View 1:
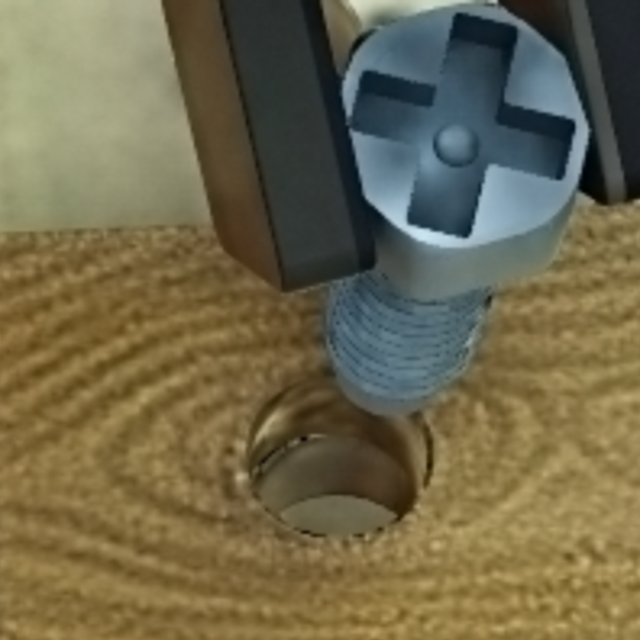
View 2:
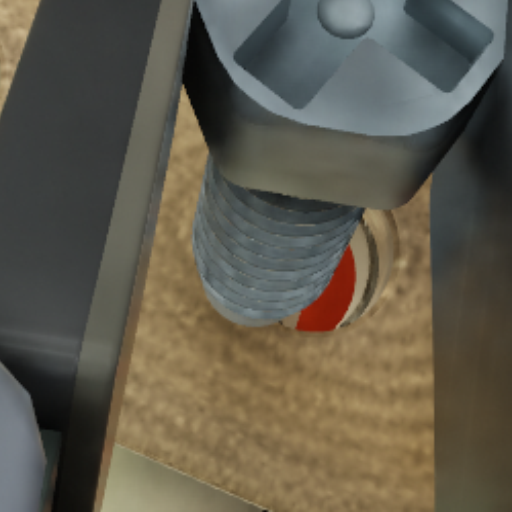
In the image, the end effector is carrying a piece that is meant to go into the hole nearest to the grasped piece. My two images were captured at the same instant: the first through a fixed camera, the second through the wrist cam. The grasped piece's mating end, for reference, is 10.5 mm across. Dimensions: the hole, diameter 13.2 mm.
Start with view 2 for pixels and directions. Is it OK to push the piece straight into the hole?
No. Tilt the piece's upper end 2° to the left and 10° toward the bottom of the picture, pivoting on its lower end. Shift the piece 5.4 mm to the right and 2.8 mm toward the top of the picture. Then push it straight in.
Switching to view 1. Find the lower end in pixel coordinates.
x=389, y=364
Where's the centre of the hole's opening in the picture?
x=336, y=452
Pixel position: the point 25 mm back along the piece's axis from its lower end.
x=422, y=254
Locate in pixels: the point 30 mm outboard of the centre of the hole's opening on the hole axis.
x=357, y=256
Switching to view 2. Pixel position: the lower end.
x=253, y=275
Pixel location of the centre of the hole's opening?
x=315, y=248
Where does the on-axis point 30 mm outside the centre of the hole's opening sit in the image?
x=360, y=186
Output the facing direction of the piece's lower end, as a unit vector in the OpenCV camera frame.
[-0.15, 0.52, 0.84]
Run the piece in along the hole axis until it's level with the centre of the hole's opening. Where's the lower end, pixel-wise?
x=250, y=282
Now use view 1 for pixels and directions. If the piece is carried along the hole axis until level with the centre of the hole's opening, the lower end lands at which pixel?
x=386, y=394
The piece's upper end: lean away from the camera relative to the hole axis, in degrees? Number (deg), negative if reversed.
-10
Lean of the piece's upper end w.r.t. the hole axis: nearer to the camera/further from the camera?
Nearer
